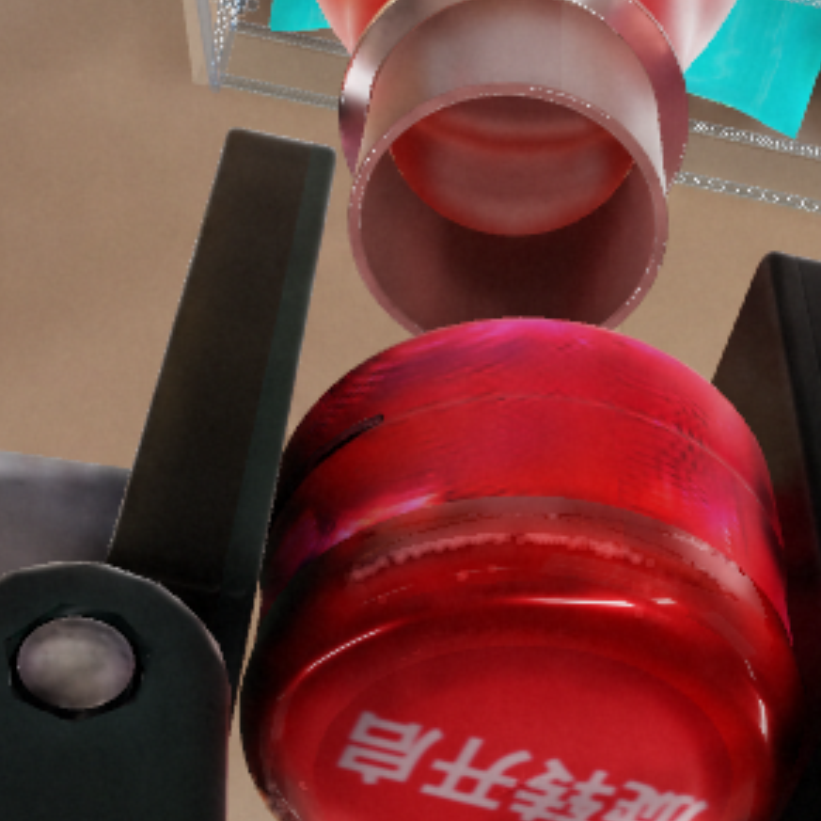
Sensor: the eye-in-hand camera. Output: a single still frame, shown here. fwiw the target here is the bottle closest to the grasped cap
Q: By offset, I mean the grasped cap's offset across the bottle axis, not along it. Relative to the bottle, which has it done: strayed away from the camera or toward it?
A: toward

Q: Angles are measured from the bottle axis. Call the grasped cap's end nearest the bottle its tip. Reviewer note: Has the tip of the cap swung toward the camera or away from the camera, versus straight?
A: The tip has swung 5° toward the camera.

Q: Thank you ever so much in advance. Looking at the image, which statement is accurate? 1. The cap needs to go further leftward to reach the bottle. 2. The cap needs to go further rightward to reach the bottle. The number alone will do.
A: 1

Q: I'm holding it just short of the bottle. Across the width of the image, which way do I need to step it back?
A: To the left.

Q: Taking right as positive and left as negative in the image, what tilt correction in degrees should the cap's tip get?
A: 2°

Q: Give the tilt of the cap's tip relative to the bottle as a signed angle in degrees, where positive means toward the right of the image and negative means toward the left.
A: -2°

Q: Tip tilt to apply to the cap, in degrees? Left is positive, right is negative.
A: -2°
